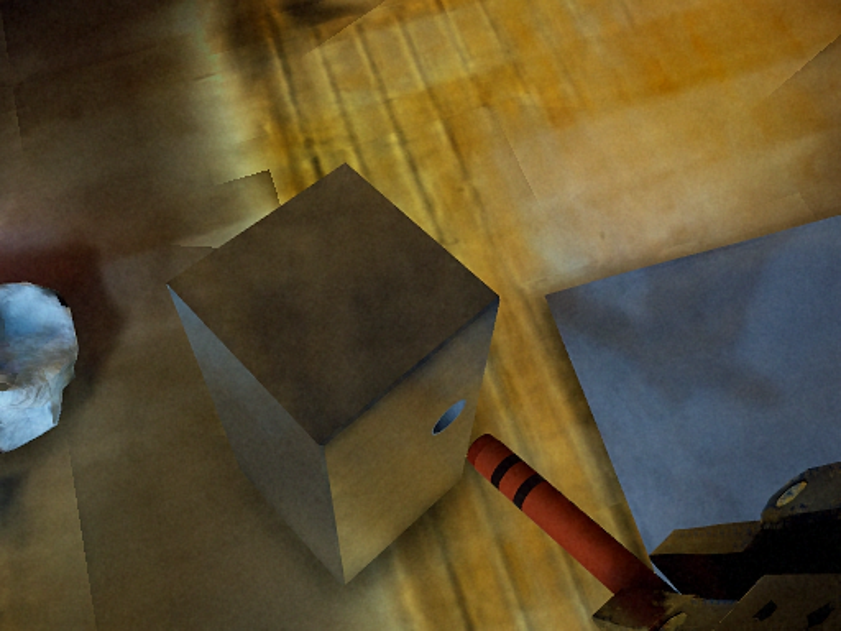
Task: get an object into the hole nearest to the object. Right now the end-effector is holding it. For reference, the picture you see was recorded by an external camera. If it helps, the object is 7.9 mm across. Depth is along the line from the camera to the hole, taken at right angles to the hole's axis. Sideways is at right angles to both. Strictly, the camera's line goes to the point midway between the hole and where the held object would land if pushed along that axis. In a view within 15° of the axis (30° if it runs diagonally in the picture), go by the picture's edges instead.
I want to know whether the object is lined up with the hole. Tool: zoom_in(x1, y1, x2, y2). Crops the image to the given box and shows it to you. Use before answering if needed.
zoom_in(380, 360, 560, 540)
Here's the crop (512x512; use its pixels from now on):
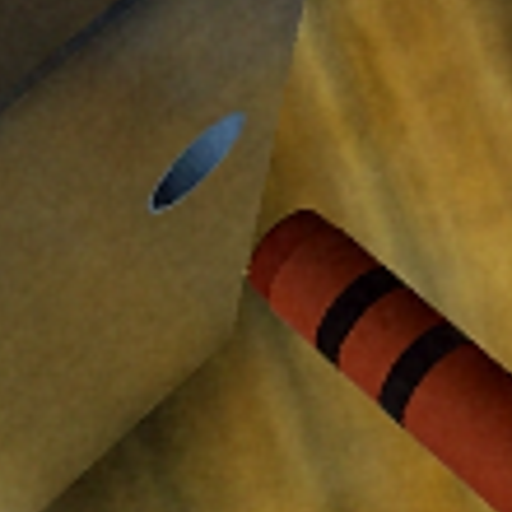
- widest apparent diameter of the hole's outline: 122 px
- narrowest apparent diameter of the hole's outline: 31 px
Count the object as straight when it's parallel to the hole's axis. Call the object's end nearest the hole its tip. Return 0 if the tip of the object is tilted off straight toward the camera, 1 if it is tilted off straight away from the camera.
1
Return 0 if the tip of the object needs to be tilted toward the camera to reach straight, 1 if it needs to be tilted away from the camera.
0
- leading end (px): [280, 246]
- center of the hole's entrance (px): [196, 162]
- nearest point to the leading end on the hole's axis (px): [282, 245]
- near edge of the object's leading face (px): [263, 230]
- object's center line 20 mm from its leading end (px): [475, 417]
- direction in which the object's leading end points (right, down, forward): [-0.64, -0.51, 0.57]
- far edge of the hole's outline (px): [207, 173]
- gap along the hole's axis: 9.1 mm
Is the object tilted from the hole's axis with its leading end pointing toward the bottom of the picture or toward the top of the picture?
down
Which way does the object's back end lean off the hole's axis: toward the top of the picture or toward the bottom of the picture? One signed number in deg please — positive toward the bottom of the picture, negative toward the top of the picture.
-2
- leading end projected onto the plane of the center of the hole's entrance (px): [195, 163]
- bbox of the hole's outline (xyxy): [152, 117, 240, 208]
